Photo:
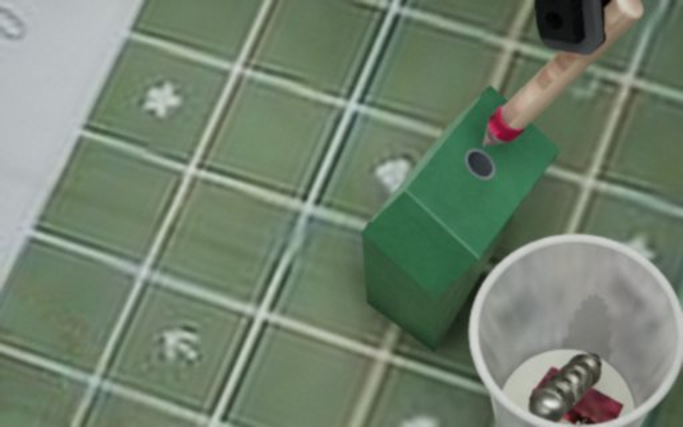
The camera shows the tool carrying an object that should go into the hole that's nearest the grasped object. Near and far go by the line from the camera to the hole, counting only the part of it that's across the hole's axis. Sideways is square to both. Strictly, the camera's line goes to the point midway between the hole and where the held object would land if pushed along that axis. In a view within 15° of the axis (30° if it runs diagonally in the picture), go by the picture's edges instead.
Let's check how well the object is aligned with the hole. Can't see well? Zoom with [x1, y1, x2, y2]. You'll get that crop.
[430, 70, 570, 210]
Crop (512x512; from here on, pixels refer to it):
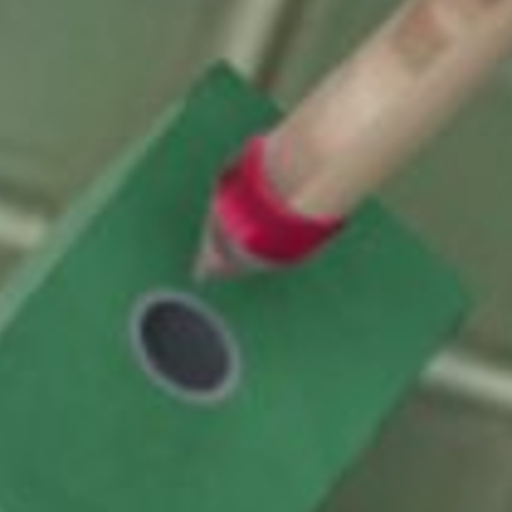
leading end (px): (197, 278)
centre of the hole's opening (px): (184, 346)
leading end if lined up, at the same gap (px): (223, 310)
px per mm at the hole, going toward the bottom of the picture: 10.2
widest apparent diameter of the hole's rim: 106 px
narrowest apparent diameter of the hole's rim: 72 px
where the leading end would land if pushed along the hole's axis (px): (159, 314)
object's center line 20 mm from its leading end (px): (308, 173)
